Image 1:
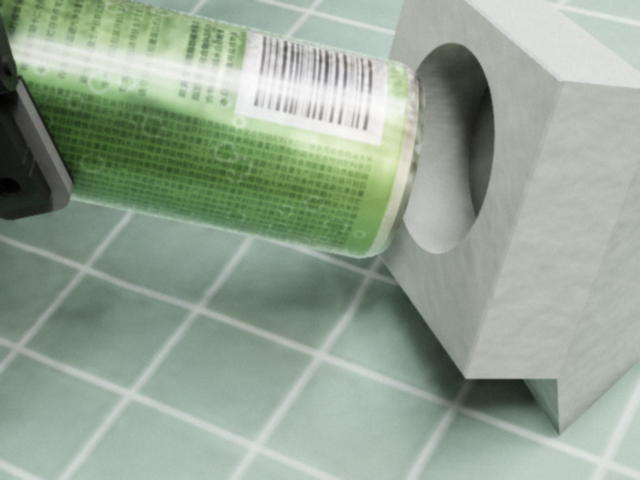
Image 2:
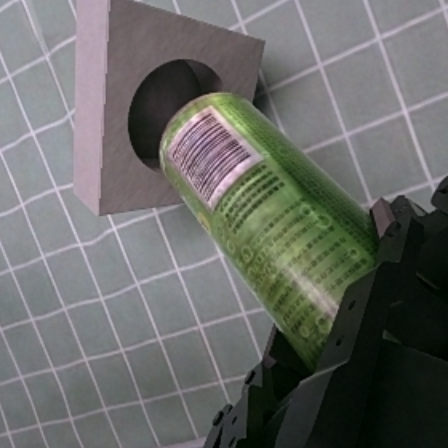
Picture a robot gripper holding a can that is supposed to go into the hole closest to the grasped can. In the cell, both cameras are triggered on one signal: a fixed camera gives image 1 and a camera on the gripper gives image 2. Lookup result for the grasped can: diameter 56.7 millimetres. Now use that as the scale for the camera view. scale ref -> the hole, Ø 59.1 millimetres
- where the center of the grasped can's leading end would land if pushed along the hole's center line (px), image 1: [424, 166]
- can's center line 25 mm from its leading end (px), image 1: [313, 146]
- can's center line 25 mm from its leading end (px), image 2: [232, 167]
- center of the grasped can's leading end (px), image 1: [398, 165]
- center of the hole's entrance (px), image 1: [440, 148]
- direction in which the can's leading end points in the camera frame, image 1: [0.97, 0.20, 0.16]
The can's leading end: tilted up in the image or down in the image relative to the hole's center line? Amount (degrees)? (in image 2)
16° up
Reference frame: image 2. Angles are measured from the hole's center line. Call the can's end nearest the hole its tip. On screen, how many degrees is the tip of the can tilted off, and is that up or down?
16°, up
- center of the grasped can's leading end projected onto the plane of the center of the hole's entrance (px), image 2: [196, 132]
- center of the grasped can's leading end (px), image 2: [206, 137]
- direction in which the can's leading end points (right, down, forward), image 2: [-0.60, -0.66, 0.45]
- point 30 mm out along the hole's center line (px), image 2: [221, 140]
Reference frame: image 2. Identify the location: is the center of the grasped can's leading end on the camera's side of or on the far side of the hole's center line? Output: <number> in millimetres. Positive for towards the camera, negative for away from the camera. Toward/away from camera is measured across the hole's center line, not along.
-10
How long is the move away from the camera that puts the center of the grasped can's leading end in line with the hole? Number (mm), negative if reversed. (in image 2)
-10
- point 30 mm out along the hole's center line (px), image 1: [343, 140]
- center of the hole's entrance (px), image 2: [184, 121]
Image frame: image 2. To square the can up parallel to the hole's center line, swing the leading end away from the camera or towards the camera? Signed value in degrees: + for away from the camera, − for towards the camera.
4
